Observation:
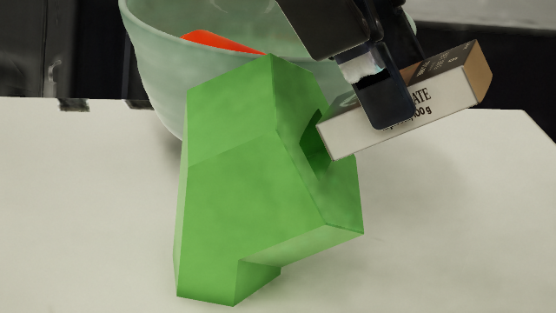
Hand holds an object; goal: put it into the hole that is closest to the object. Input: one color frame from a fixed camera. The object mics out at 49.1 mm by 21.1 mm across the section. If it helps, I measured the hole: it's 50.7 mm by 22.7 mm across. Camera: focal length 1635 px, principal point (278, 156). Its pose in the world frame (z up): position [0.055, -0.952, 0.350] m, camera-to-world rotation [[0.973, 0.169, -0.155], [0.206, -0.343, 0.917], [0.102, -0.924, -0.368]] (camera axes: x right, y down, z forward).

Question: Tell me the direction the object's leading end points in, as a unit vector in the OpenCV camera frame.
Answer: [-0.87, 0.35, 0.34]
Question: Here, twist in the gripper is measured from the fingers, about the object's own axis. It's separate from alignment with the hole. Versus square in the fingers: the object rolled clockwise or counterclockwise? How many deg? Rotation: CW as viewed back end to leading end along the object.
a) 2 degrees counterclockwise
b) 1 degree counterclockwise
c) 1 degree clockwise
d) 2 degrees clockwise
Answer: d
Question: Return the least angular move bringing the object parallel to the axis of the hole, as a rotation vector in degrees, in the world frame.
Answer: [0, -1, 0]
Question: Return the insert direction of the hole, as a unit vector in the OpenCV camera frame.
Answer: [-0.87, 0.37, 0.33]
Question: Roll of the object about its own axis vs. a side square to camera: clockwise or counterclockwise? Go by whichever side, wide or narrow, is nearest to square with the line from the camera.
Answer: counterclockwise
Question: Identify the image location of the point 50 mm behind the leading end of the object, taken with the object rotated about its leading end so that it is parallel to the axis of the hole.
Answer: (430, 88)
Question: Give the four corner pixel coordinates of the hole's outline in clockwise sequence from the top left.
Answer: (317, 106), (338, 146), (319, 184), (297, 141)
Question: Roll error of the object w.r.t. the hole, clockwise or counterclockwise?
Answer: clockwise
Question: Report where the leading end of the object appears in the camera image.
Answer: (334, 129)
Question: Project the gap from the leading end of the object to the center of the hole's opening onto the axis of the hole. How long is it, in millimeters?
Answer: 12 mm
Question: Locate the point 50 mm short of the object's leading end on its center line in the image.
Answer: (431, 90)
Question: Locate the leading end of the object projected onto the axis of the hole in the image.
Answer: (341, 134)
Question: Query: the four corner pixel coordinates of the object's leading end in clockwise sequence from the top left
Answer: (336, 96), (354, 133), (333, 164), (314, 125)
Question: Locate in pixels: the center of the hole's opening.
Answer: (318, 144)
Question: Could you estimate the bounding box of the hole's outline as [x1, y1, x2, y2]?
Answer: [297, 106, 338, 184]
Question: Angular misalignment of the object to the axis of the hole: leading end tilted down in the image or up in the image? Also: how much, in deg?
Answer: up, 1 degree
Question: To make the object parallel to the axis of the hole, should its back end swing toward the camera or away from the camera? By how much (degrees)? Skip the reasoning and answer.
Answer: 0 degrees
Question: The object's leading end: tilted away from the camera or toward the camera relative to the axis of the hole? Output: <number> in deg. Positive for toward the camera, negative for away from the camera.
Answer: 0
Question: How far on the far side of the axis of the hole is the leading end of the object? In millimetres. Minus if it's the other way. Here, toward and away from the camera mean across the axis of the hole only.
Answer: -7
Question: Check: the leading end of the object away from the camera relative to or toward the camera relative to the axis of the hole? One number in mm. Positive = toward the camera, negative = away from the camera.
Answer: 7
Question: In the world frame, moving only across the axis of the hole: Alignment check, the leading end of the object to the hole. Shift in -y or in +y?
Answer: +y
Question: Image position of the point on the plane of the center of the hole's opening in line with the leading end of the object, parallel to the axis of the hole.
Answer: (311, 139)
